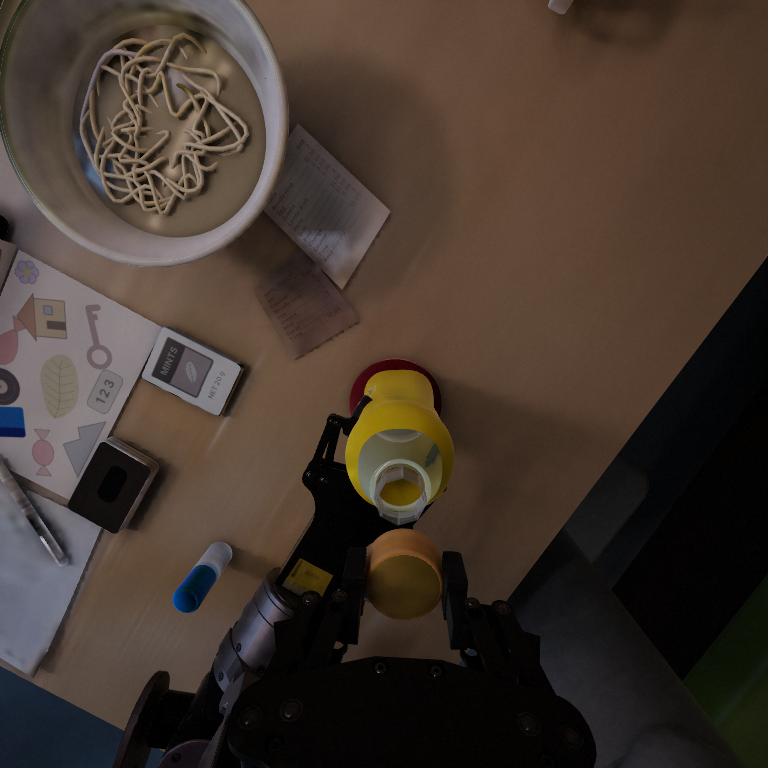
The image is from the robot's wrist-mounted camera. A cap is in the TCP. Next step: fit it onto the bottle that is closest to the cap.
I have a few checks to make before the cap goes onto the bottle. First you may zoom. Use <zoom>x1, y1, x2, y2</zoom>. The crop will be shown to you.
<zoom>320, 430, 540, 650</zoom>
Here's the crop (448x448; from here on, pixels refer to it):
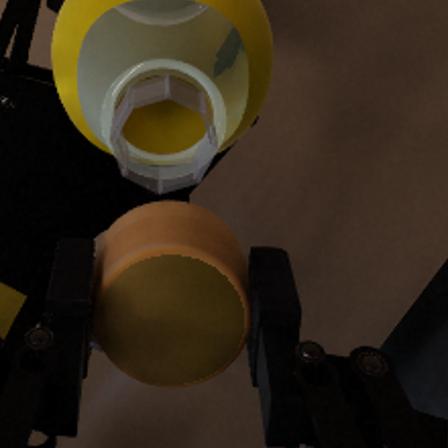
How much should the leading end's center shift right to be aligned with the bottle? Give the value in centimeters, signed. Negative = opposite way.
0.0
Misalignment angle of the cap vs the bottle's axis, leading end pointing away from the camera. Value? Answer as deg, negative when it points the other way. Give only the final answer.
-1
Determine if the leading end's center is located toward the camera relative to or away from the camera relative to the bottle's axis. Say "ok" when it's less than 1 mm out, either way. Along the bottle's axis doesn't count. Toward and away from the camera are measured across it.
away
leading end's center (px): (170, 269)
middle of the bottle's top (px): (164, 144)
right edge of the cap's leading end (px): (246, 267)
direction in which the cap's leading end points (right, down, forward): [0.03, -0.19, 0.98]
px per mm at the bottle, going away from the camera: 3.9
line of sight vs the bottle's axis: 25°
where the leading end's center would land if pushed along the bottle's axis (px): (167, 193)
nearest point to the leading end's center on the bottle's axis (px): (166, 212)
